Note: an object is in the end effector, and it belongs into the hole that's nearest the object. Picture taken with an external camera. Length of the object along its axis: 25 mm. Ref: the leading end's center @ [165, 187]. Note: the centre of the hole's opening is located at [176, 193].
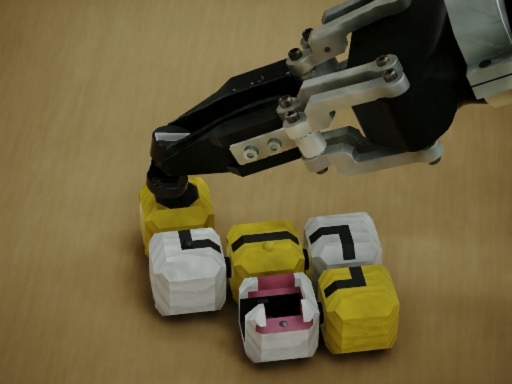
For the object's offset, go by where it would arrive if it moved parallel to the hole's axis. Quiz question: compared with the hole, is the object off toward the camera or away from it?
Toward it
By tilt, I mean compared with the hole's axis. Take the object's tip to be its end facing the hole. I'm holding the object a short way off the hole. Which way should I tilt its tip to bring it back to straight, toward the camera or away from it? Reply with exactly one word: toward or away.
away
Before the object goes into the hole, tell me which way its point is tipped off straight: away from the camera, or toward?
Toward
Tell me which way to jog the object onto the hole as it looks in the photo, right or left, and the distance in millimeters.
Right, 4.2 millimeters
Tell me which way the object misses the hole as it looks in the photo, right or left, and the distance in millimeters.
Left, 4.2 millimeters
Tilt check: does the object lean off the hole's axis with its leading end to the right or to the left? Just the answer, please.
Left
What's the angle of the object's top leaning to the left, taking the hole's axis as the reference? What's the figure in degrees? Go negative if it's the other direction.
-8
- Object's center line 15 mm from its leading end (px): [170, 157]
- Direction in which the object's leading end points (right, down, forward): [-0.14, 0.81, 0.57]
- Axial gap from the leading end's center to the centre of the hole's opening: 7.5 mm
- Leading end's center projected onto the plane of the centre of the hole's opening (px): [166, 201]
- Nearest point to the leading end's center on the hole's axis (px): [175, 179]
